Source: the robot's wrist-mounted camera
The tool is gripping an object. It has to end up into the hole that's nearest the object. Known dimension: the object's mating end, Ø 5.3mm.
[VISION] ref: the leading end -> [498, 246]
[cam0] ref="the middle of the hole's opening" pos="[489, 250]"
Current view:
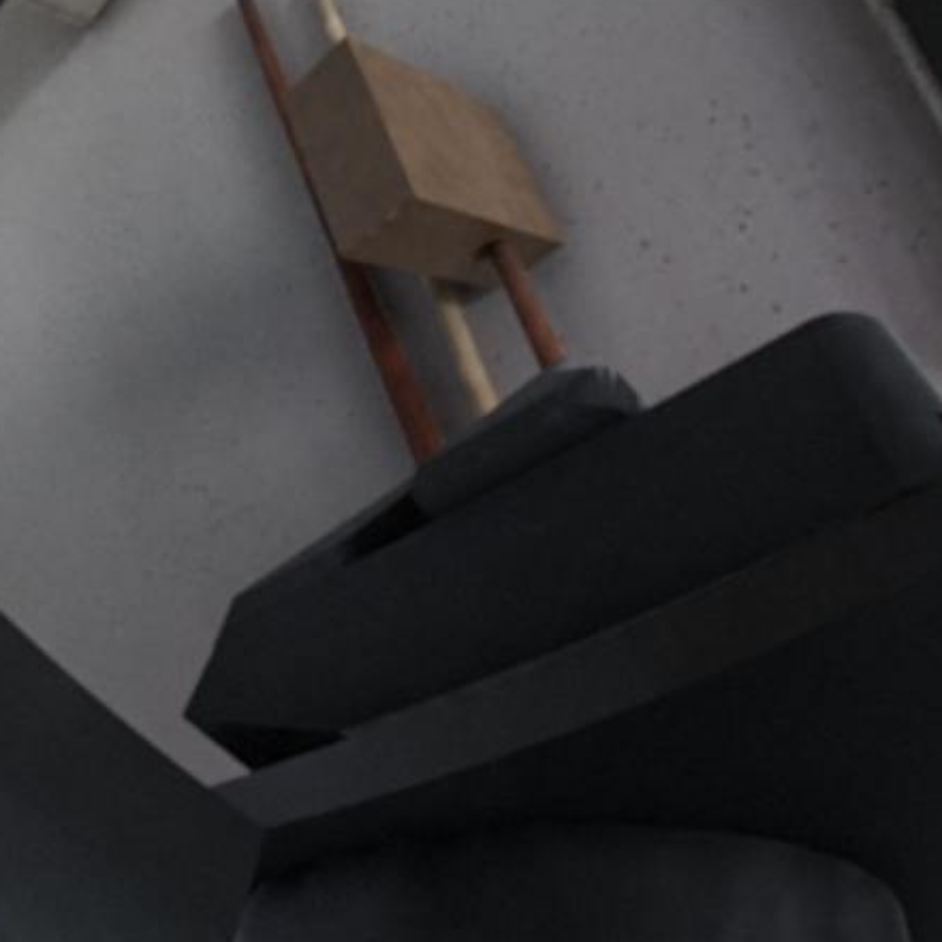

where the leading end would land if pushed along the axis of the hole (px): [496, 243]
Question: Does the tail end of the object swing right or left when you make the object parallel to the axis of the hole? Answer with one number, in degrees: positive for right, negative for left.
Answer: 0
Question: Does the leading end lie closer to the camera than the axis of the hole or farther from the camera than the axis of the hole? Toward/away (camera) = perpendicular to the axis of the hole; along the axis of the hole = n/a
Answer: closer
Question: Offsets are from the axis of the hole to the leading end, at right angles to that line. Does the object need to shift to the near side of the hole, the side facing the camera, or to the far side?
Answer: far
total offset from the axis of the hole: 2.5 mm
